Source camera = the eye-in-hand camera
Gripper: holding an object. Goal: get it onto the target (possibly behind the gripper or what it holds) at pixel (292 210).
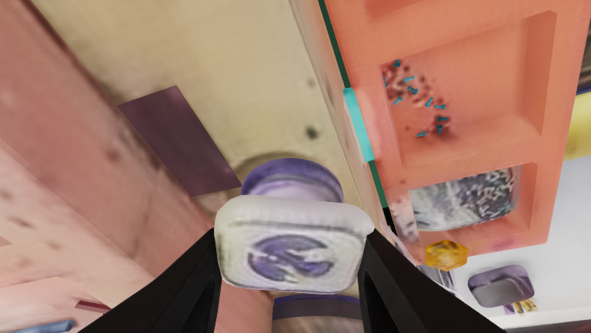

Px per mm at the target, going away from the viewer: 1.9
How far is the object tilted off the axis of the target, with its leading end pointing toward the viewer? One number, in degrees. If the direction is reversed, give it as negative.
-1
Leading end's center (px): (291, 234)
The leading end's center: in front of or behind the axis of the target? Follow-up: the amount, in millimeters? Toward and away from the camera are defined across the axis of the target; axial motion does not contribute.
Behind, 3.6 mm
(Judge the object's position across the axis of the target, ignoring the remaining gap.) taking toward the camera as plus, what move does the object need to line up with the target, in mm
+3.6 mm
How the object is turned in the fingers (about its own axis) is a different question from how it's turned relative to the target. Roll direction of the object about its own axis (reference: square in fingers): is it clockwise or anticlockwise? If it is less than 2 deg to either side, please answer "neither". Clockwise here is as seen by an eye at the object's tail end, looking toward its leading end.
Clockwise
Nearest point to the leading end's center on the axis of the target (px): (292, 227)
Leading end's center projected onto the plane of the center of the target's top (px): (292, 217)
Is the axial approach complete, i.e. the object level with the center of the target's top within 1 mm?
No
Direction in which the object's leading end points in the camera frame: [0.01, -0.67, 0.74]
